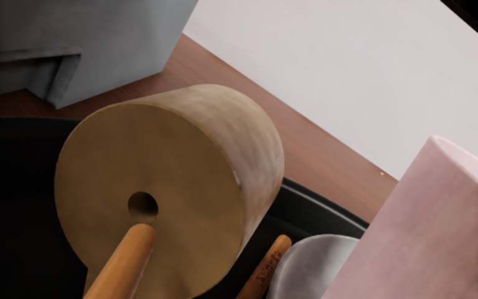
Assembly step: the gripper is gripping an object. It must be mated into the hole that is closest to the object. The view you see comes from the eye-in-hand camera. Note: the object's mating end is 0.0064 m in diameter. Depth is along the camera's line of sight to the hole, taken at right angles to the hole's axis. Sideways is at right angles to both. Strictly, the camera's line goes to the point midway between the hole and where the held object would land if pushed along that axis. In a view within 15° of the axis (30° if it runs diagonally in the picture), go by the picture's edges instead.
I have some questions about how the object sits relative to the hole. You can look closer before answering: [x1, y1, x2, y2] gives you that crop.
[10, 39, 270, 299]
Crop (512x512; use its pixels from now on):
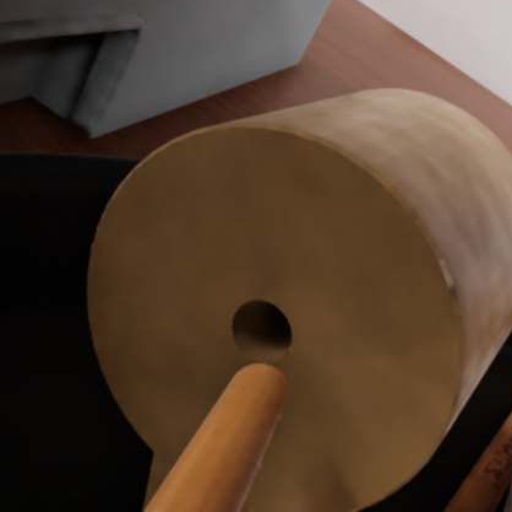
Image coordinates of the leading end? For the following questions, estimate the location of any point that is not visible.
(262, 385)
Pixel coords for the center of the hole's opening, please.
(261, 331)
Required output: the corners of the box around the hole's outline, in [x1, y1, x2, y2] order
[231, 300, 292, 363]
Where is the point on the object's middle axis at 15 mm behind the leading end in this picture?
(220, 462)
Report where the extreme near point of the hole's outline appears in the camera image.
(284, 314)
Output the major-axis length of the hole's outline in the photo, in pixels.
67 px
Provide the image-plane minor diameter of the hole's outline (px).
56 px
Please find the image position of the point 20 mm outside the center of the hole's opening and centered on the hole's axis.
(153, 408)
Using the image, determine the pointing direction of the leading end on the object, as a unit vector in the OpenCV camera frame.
[0.01, -0.22, 0.97]
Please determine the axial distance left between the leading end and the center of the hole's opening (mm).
11 mm
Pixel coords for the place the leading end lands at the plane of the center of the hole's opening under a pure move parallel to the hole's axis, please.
(310, 345)
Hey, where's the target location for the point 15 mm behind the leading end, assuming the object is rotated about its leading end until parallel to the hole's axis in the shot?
(173, 459)
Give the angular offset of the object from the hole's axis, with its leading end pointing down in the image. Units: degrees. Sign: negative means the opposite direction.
-10
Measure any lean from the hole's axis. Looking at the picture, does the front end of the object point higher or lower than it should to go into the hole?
higher
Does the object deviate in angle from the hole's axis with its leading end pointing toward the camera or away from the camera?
away
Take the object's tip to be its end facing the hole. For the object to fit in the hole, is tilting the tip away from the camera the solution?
No
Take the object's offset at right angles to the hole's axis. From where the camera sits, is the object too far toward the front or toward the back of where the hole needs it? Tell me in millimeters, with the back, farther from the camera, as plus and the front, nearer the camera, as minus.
-4 mm
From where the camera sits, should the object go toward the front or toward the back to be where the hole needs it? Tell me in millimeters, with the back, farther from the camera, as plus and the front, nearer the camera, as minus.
+4 mm
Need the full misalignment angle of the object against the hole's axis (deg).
15 degrees
